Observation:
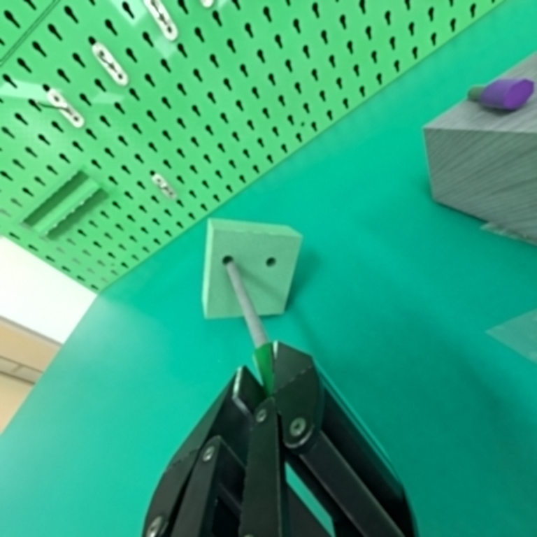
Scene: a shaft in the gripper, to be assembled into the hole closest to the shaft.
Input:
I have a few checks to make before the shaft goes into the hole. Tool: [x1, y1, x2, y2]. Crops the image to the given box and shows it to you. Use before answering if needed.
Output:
[170, 210, 270, 310]
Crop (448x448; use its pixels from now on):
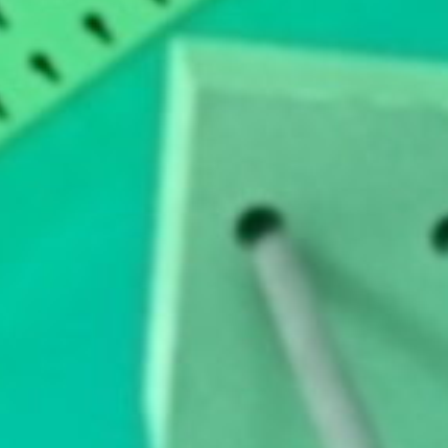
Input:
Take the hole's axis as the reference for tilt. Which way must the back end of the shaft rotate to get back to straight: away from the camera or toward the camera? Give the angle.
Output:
Toward the camera, 6°
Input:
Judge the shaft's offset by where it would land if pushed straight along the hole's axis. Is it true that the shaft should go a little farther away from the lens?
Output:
No
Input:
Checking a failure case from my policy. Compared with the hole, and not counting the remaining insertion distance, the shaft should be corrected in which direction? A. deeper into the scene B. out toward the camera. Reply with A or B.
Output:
B
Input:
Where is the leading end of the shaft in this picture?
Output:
(271, 245)
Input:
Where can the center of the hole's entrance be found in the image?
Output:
(260, 229)
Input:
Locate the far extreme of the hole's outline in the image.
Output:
(270, 251)
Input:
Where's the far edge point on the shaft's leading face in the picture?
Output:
(277, 258)
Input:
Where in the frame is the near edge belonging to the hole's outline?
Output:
(250, 206)
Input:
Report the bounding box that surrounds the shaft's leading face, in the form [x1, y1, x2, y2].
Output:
[254, 231, 287, 259]
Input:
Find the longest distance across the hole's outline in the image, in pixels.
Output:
55
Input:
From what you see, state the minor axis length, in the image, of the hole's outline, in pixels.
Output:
49
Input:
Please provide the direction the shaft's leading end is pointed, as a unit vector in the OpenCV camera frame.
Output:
[-0.34, -0.52, 0.78]
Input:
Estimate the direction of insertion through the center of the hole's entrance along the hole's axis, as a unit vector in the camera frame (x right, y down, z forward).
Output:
[-0.33, -0.43, 0.84]
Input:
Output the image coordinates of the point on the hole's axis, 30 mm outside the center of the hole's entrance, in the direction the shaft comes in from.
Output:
(292, 299)
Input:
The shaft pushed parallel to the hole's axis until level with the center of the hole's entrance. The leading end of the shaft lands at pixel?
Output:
(266, 235)
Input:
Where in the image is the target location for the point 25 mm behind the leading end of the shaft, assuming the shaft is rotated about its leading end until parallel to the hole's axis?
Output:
(299, 305)
